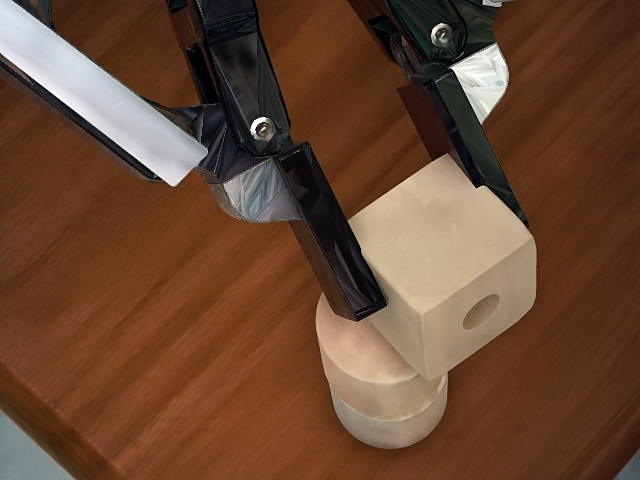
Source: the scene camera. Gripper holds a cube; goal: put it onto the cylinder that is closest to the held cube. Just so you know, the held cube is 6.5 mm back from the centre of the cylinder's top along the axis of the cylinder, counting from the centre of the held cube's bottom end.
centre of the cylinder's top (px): [381, 319]
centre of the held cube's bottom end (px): [442, 304]
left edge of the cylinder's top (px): [314, 318]
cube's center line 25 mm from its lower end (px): [436, 242]
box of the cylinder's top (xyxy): [315, 256, 447, 382]
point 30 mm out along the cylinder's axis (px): [379, 276]
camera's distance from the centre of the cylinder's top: 39.4 cm
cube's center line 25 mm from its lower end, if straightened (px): [444, 267]
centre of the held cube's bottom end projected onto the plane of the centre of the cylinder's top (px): [441, 313]
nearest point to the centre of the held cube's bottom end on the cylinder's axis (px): [380, 310]

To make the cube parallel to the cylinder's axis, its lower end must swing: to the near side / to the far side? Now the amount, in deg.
far side, 13°

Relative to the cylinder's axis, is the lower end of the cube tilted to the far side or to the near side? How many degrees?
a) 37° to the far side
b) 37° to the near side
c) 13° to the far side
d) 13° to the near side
d

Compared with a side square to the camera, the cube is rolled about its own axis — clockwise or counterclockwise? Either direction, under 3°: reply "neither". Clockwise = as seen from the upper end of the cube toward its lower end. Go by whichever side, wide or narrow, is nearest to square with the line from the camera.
counterclockwise

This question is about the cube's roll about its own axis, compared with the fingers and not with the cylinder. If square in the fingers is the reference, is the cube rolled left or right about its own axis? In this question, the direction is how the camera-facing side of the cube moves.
right

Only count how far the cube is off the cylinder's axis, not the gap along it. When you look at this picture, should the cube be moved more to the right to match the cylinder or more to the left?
left

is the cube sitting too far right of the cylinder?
yes

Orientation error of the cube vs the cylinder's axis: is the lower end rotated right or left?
right

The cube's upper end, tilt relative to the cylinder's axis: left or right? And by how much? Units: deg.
left, 4°

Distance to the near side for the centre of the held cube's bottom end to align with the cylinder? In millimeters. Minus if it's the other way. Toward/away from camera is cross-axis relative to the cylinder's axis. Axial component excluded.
+1.6
